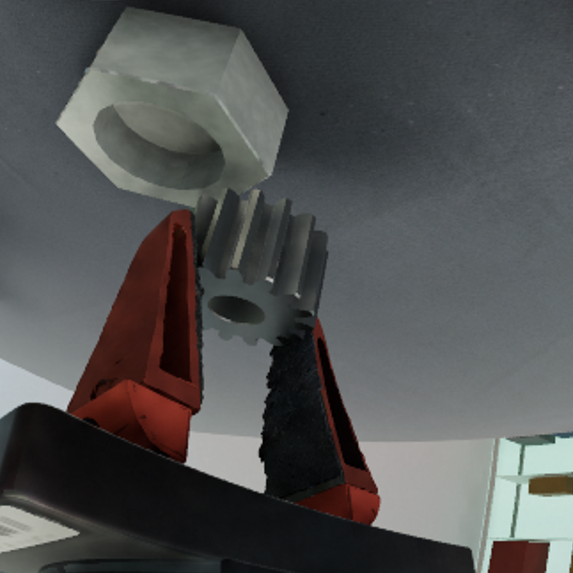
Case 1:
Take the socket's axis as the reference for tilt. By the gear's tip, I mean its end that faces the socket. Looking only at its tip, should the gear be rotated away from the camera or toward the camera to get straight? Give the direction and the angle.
Toward the camera, 7°
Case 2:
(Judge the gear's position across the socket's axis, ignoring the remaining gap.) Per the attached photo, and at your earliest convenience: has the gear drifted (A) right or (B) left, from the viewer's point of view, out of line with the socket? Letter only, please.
A
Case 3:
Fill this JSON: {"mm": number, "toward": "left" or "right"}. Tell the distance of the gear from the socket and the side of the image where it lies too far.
{"mm": 36.4, "toward": "right"}
